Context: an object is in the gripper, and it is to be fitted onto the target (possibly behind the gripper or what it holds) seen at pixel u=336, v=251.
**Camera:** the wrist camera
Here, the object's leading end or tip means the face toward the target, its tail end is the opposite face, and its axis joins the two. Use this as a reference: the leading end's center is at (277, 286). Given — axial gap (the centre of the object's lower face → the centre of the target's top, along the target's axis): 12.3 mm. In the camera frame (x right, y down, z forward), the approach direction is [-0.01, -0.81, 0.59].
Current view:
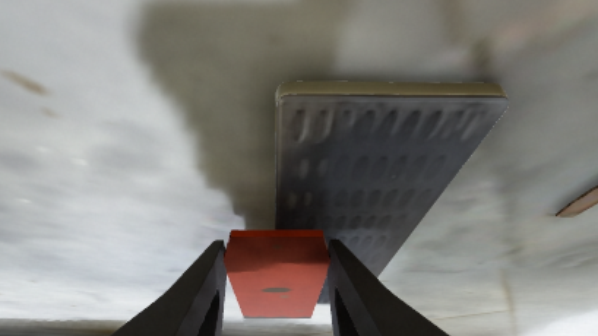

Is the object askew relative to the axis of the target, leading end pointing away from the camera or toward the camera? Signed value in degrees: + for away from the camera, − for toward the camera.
-0.5
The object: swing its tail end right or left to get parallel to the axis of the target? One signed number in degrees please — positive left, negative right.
-0.6
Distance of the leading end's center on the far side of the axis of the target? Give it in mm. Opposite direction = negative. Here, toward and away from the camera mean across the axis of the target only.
2.2
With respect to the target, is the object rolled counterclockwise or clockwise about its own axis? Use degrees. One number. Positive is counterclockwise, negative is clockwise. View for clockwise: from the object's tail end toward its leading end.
0.7
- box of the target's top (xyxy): [273, 94, 519, 304]
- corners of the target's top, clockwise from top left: (274, 94), (519, 96), (357, 304), (273, 304)
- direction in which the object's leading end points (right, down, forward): [0.00, -0.82, 0.58]
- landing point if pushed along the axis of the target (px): (277, 255)
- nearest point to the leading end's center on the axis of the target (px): (340, 282)
